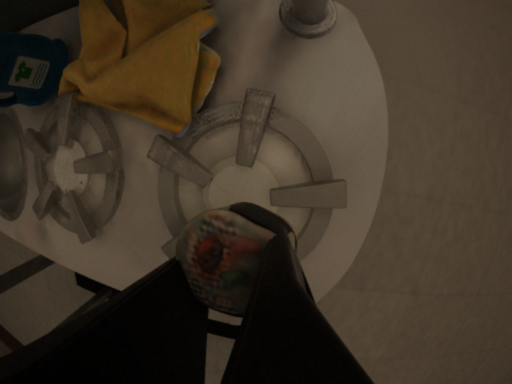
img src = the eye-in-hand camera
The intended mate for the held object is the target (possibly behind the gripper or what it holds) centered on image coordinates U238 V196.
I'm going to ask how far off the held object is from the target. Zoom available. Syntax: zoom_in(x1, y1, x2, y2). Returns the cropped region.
zoom_in(150, 120, 390, 360)
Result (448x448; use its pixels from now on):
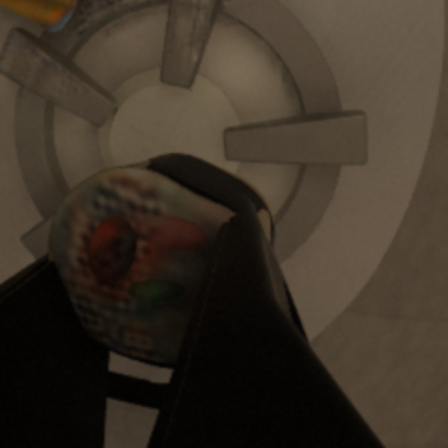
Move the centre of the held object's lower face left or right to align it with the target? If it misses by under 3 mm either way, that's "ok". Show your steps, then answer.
Leading end at (191, 236), target at (165, 143)
Gap along the axis ≈ 84.1 mm
Pushed straight on, it lands at (229, 143)
Its miss has a component of 64.4 px right
Scale that way ≈ 2.76 px/mm
Offset = 64.4 / 2.76 = 23.3 mm
So: left
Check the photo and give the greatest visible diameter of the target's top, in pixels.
118 px
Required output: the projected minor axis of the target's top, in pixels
112 px
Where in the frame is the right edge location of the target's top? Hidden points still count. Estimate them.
(224, 145)
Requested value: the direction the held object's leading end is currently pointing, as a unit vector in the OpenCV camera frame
[0.16, -0.19, 0.97]
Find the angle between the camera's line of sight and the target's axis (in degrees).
17°
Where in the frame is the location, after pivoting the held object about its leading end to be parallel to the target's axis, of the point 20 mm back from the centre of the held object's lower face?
(169, 287)
